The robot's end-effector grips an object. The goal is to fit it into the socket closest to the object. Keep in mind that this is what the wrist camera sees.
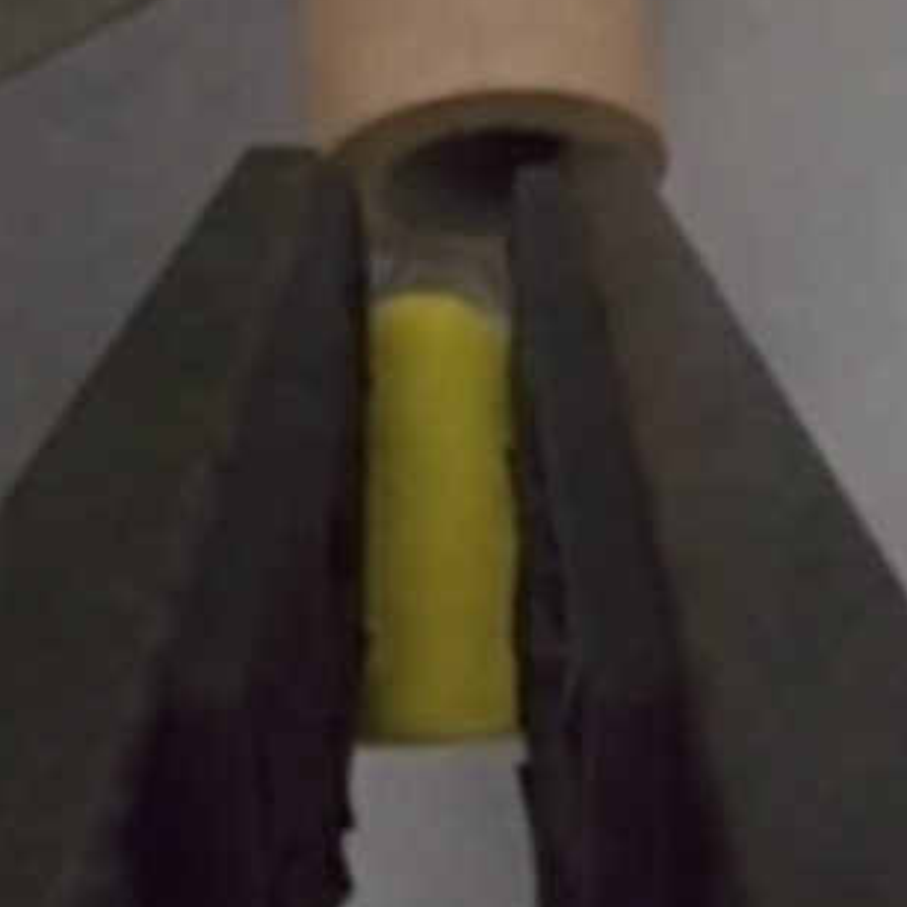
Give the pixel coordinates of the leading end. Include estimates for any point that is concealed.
(416, 299)
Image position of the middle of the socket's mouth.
(490, 185)
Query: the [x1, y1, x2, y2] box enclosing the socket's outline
[384, 128, 597, 235]
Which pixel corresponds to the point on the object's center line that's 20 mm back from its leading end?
(444, 659)
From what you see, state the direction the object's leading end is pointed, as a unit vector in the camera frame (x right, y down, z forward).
[-0.08, -0.93, 0.35]
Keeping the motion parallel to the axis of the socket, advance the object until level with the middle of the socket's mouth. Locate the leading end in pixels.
(410, 200)
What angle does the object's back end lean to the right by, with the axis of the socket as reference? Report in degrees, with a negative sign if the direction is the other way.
0
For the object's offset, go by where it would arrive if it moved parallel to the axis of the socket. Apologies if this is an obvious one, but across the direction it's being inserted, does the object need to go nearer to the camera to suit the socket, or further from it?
nearer
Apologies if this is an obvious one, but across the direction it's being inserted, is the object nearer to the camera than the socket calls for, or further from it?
further
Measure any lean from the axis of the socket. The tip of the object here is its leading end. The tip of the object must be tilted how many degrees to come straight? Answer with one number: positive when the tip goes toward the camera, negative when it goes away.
-7°
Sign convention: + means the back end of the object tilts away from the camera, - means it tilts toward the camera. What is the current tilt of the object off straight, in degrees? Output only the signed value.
+7
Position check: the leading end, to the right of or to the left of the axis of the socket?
left
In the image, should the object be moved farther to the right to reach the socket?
Yes
